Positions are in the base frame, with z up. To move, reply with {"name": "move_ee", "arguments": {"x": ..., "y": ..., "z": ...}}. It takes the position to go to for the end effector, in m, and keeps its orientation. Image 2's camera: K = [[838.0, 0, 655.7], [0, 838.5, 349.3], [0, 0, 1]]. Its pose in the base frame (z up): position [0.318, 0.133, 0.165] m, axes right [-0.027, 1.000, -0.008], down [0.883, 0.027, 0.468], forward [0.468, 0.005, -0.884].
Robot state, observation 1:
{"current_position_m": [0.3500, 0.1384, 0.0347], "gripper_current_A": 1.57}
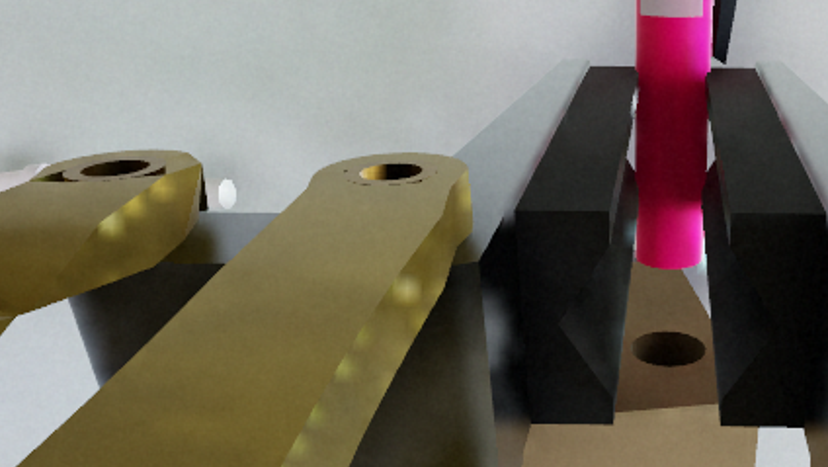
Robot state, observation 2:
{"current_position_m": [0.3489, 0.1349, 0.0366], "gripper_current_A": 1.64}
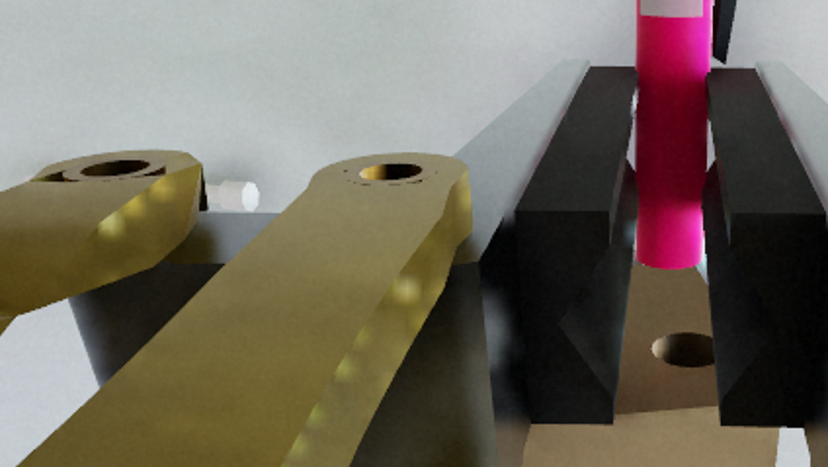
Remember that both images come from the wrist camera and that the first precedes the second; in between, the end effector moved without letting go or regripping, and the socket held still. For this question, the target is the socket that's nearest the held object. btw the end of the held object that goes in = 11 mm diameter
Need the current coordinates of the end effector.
[0.3489, 0.1349, 0.0366]

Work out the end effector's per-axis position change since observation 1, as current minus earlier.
[-0.0011, -0.0035, 0.0019]
